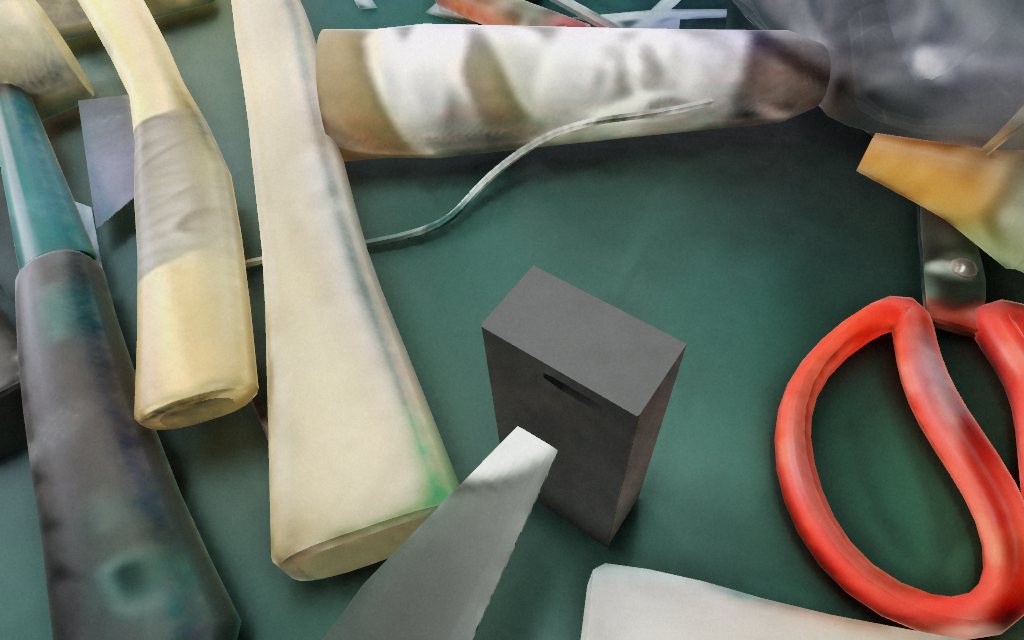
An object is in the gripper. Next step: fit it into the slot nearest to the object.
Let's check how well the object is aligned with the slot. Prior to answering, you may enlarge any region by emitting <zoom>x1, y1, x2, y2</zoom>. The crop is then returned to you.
<zoom>300, 310, 620, 630</zoom>
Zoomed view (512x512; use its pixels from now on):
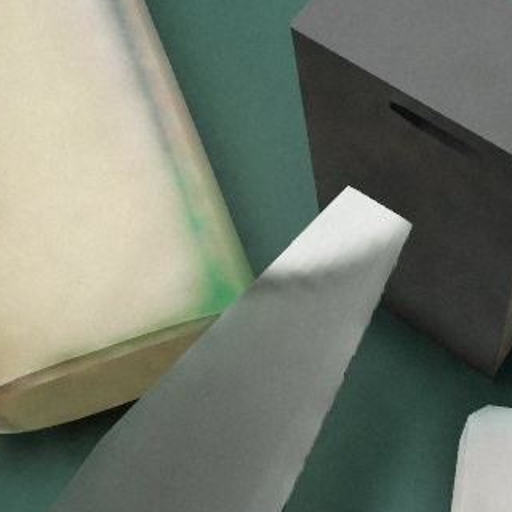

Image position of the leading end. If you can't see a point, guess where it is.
[380, 205]

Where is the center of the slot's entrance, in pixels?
[435, 131]

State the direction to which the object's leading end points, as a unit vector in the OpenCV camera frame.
[0.53, -0.74, 0.42]

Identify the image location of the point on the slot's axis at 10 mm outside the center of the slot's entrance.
[384, 200]

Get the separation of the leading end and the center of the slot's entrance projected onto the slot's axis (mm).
10.7

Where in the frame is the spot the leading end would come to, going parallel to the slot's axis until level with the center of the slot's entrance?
[434, 132]

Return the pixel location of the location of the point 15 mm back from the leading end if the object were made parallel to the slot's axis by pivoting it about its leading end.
[294, 320]

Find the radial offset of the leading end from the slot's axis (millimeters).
0.0
